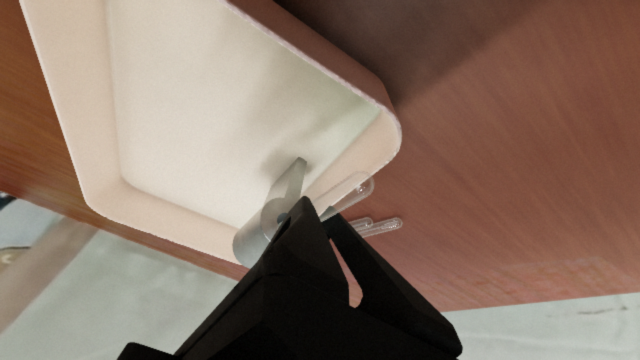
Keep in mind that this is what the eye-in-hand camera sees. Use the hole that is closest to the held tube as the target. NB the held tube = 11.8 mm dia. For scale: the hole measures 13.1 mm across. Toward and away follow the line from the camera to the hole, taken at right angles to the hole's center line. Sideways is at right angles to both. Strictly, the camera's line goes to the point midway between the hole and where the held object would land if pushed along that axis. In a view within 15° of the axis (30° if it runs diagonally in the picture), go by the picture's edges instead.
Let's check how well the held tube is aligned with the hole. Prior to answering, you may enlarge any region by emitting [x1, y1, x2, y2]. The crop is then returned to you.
[220, 210, 320, 310]
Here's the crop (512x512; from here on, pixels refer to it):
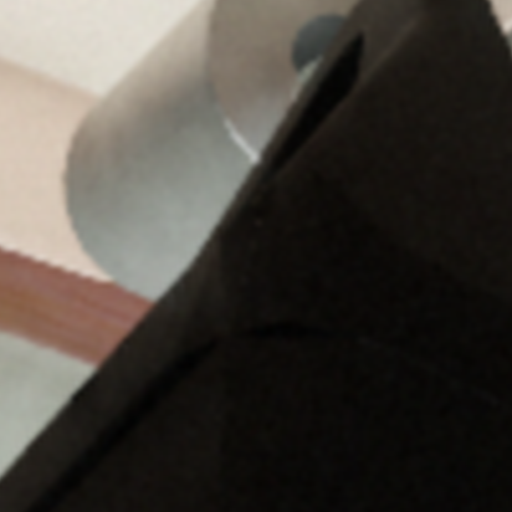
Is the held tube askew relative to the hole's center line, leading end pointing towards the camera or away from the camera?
Away
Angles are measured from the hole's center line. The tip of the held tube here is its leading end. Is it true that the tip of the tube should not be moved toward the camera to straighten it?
No
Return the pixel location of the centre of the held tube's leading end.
(336, 106)
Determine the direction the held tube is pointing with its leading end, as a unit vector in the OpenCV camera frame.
[-0.55, 0.43, 0.72]
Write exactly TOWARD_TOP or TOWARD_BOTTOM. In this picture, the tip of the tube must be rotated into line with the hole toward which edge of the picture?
TOWARD_BOTTOM
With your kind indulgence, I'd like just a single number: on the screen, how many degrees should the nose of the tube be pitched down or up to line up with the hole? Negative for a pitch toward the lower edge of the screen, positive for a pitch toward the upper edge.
-2°
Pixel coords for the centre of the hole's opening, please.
(338, 61)
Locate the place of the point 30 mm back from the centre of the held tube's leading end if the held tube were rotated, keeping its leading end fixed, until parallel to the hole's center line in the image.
(474, 6)
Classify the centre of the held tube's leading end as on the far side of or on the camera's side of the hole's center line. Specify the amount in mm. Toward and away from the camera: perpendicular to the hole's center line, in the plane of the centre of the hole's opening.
Camera's side, 9.9 mm
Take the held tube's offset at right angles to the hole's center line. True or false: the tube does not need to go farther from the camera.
False
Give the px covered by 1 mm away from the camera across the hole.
6.4
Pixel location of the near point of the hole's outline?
(303, 86)
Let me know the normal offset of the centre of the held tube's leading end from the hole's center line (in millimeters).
10.8 mm
